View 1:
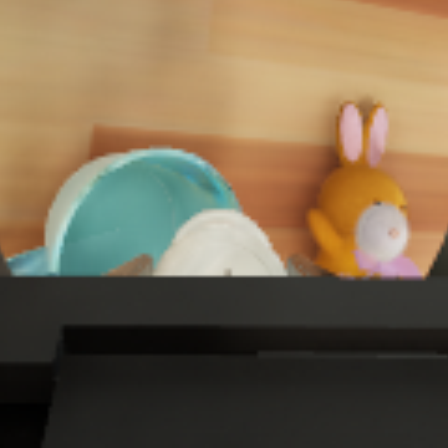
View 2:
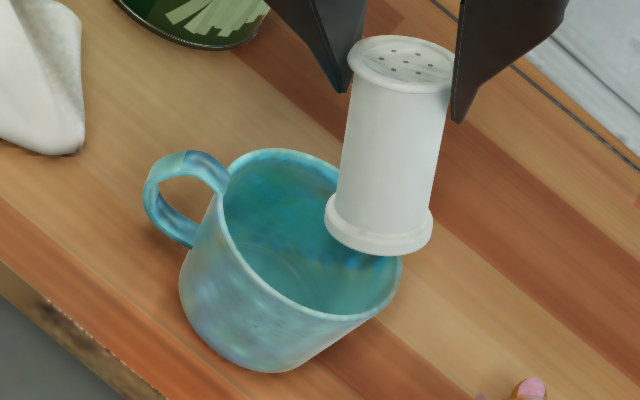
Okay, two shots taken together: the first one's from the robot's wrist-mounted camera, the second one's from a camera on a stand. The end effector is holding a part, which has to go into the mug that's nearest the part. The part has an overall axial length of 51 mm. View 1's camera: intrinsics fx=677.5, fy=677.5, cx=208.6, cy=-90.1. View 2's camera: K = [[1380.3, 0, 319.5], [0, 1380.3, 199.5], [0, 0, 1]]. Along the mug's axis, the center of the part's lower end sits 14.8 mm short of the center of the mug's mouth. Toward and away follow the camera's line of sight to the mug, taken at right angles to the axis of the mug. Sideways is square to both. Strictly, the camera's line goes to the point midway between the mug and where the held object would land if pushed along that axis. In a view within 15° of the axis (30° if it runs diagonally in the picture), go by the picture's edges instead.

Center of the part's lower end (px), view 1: (220, 267)
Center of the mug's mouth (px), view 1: (156, 257)
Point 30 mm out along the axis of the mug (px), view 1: (199, 289)
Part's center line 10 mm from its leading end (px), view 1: (220, 273)
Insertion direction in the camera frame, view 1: [-0.42, 0.20, 0.89]
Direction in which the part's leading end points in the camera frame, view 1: [0.02, 0.34, 0.94]
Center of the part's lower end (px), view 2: (377, 227)
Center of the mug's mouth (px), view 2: (312, 230)
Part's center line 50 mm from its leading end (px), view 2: (405, 63)
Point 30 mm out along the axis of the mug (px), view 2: (367, 165)
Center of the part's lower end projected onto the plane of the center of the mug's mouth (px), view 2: (350, 257)
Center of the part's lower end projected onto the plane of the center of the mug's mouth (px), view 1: (198, 254)
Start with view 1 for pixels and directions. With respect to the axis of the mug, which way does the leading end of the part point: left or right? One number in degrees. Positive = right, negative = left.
25
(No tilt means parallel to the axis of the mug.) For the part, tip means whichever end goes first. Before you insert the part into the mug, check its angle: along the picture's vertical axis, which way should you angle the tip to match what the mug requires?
Up
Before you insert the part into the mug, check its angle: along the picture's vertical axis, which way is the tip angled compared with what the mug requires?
Down
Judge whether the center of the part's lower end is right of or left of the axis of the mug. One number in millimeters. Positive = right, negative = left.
13.0
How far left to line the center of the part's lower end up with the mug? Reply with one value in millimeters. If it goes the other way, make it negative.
13.0
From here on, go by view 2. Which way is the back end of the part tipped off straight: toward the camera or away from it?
The back end is tipped away from the camera.
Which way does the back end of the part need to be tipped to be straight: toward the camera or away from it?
The back end needs to be tipped toward the camera.
